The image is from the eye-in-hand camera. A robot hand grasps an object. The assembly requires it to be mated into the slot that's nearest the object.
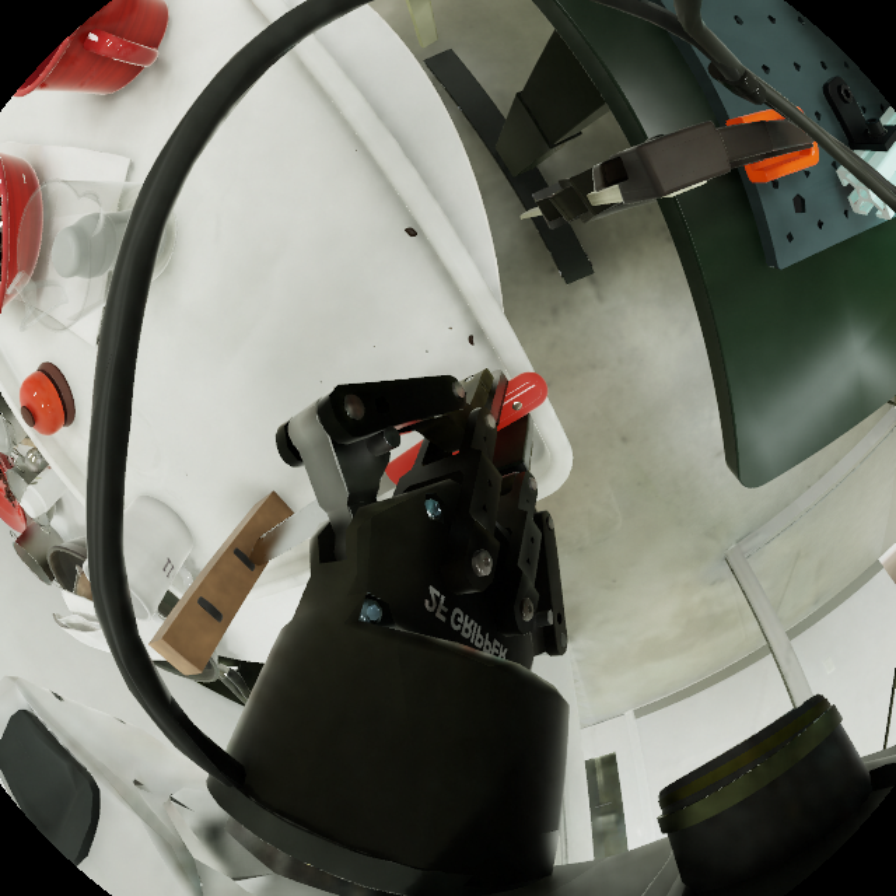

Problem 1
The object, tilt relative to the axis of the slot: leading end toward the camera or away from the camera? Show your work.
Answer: Leading end at [250, 561]
50 mm back along its center line: [295, 532]
If it were straight, that would be at [292, 537]
The difference has a component of 4.5 px away from the camera
At about 1.19 px/mm, that's 4.5 / 1.19 = 3.8 mm
Its back end leans asin(3.8 / 50) = 4° that way, so its leading end points toward the camera
=> Toward
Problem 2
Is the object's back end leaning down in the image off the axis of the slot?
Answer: No
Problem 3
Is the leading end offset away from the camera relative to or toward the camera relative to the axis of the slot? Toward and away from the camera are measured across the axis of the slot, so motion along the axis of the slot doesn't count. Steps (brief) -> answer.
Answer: Leading end at [250, 561], slot at [244, 559]
Gap along the axis ≈ 1.7 mm
Pushed straight in, it lands at [249, 562]
Its miss has a component of 2.2 px away from the camera
Scale that way ≈ 1.15 px/mm
Offset = 2.2 / 1.15 = 1.9 mm
=> Away
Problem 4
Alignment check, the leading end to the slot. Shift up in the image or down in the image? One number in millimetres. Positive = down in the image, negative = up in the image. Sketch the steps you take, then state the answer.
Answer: Leading end at [250, 561], slot at [244, 559]
Gap along the axis ≈ 1.7 mm
Pushed straight in, it lands at [249, 562]
Its miss has a component of 4.9 px down in the image
Scale that way ≈ 1.5 px/mm
Offset = 4.9 / 1.5 = 3.3 mm
=> -3.3
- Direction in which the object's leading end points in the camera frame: [-0.82, 0.51, 0.27]
